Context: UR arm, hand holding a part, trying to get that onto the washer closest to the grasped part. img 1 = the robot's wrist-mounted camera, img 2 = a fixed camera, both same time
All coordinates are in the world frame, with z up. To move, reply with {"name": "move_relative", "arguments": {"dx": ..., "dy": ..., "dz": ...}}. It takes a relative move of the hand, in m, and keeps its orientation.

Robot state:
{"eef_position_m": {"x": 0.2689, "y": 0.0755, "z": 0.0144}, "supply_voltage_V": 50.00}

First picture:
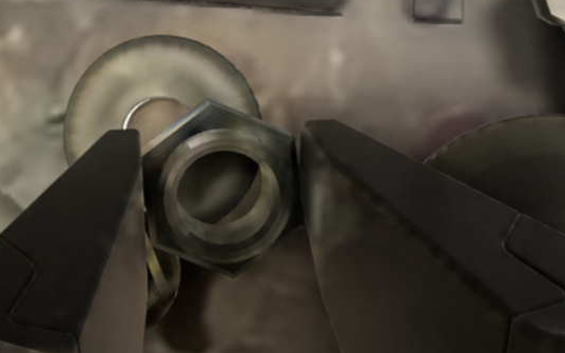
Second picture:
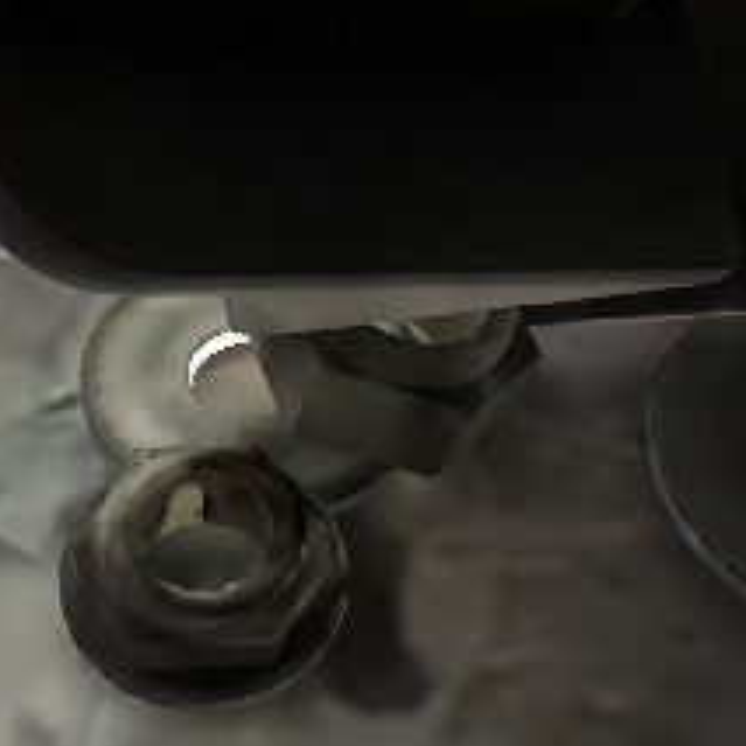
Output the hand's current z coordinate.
0.0144
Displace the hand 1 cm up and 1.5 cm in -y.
{"name": "move_relative", "arguments": {"dx": 0.0000, "dy": -0.0150, "dz": 0.0100}}
